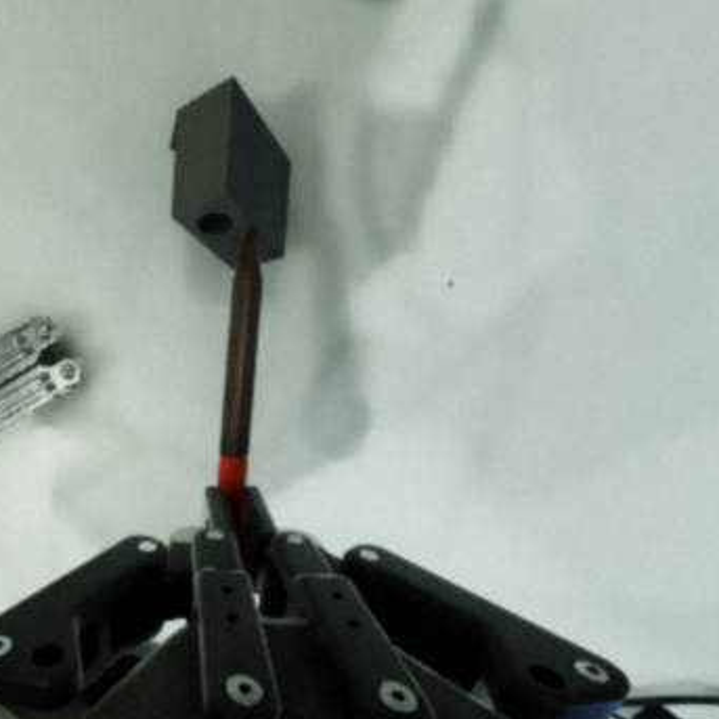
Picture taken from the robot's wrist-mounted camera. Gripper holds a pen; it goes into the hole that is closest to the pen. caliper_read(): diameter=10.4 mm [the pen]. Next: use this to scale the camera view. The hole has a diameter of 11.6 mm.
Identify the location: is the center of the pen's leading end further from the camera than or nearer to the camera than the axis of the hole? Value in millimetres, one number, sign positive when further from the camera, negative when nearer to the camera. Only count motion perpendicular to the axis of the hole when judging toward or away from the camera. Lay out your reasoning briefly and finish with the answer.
Leading end at x=251, y=226, hole at x=215, y=224
Gap along the axis ≈ 0.8 mm
Pushed straight in, it lands at x=251, y=223
Its miss has a component of 0.1 px nearer to the camera
Scale that way ≈ 1.86 px/mm
Offset = 0.1 / 1.86 = 0.1 mm
Answer: -0.1
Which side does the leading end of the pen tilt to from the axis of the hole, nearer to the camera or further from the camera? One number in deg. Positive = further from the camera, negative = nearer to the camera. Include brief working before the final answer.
If it were straight, the pen would be seen about 60° from end-on
It's seen about 67° from end-on
Its tail end leans 67 - 60 = 7° further from the camera, so its leading end points nearer to the camera
Answer: -7
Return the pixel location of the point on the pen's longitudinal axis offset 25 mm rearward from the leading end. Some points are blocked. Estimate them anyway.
x=245, y=307
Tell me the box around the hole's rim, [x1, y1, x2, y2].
[197, 213, 232, 234]
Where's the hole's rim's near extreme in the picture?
x=215, y=212
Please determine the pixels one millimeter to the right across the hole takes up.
3.0
